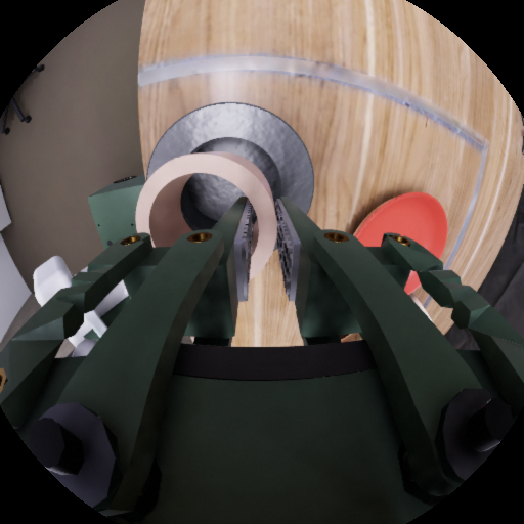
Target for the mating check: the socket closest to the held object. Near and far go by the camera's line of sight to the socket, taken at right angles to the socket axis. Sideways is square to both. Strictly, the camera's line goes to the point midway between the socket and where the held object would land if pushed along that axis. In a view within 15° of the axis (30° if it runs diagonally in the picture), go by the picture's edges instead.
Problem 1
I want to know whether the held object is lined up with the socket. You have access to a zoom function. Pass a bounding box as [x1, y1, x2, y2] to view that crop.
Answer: [150, 90, 380, 320]
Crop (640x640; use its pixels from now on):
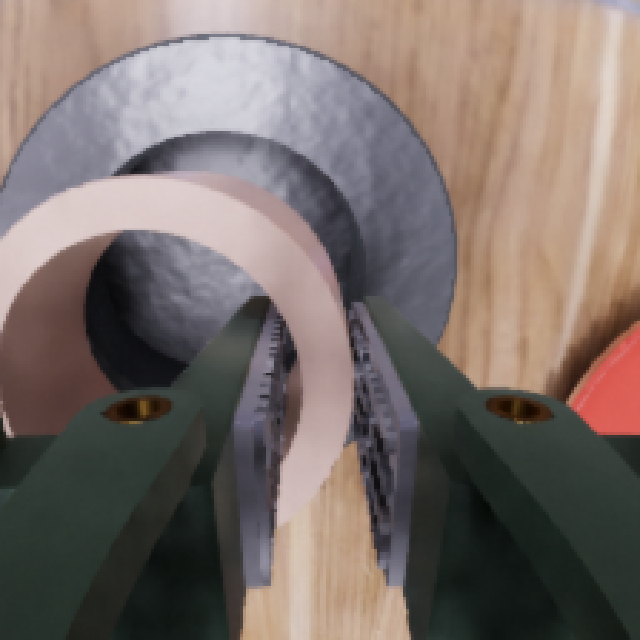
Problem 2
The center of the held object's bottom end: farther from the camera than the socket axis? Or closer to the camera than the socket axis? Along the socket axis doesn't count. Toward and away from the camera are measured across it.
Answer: farther
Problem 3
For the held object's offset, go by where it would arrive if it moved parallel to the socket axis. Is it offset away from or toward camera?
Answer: Away
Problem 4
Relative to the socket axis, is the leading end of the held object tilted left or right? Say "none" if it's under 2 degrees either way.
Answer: right
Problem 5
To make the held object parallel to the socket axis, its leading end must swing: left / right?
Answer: left
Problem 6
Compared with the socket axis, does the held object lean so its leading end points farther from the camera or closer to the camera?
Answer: farther
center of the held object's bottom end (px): (190, 320)
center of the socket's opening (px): (216, 279)
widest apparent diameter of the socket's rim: 294 px
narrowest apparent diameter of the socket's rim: 278 px
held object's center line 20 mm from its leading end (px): (174, 343)
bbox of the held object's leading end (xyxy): [52, 170, 340, 451]
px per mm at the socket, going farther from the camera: 3.5
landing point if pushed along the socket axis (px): (194, 308)
